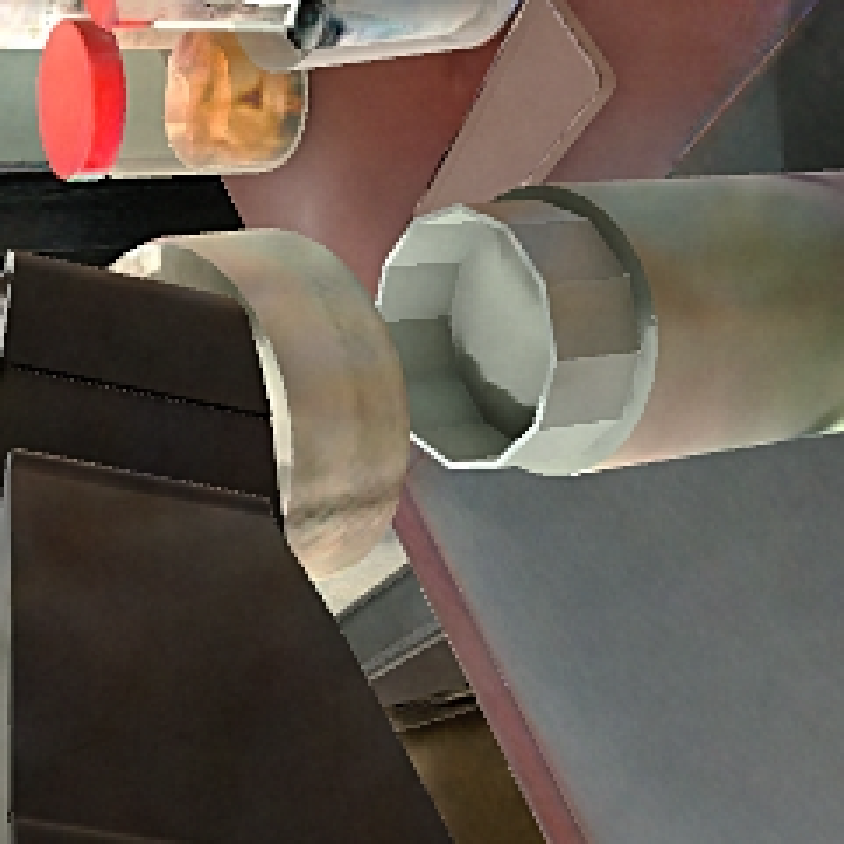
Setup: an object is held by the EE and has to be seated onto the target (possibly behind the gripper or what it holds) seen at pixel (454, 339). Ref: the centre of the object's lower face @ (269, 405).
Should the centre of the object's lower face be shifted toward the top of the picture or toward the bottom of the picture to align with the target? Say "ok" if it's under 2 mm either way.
up
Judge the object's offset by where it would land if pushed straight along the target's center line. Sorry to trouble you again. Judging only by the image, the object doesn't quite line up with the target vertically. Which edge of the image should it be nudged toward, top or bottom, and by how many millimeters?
Top, 8.6 mm
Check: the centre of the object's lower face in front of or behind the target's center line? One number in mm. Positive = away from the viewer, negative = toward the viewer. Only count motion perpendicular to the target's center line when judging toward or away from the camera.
-17.6
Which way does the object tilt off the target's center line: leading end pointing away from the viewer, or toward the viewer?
away
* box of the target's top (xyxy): [373, 206, 555, 470]
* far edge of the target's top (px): (374, 350)
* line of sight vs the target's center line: 51°
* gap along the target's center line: 54.9 mm
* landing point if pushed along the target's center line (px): (521, 375)
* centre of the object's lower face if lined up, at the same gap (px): (216, 363)
